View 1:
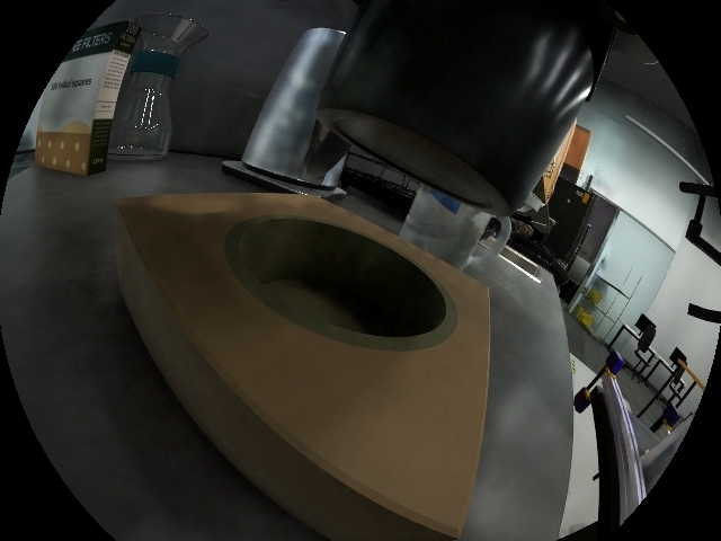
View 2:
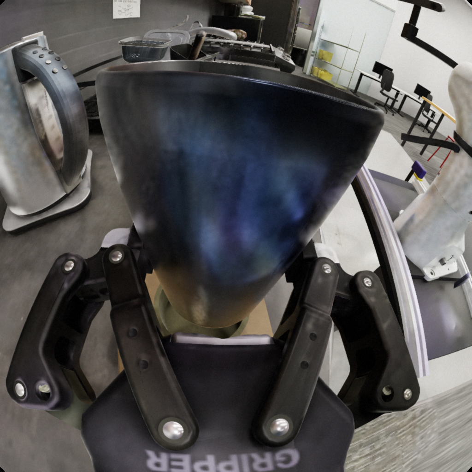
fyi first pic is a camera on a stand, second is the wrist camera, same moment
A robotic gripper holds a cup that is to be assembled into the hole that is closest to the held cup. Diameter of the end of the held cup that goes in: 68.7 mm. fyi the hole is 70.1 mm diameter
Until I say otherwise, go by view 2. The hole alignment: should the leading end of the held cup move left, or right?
left
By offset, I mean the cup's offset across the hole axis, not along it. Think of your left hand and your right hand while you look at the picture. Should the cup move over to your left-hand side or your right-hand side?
It should move over to the left-hand side.
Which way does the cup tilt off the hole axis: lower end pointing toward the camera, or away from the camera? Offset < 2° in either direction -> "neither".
toward
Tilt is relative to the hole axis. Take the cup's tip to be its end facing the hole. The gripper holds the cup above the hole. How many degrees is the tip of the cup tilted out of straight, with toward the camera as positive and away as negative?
+8°
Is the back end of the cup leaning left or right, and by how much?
Right, 2°
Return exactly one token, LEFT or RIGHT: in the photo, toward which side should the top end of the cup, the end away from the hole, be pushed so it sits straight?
LEFT
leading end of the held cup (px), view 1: [412, 164]
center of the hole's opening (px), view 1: [349, 261]
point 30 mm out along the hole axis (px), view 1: [384, 173]
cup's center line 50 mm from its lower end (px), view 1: [478, 41]
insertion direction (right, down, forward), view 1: [-0.35, 0.85, 0.39]
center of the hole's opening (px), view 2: [201, 303]
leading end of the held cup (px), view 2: [212, 287]
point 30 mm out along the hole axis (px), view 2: [201, 288]
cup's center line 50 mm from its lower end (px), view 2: [219, 233]
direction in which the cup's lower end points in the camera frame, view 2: [-0.14, 0.70, 0.70]
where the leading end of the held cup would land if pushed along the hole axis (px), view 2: [211, 305]
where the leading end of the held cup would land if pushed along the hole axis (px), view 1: [365, 274]
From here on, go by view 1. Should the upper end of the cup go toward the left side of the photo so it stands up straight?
Yes
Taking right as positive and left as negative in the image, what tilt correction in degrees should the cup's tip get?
5°
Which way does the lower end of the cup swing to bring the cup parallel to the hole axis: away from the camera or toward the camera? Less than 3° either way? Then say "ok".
away
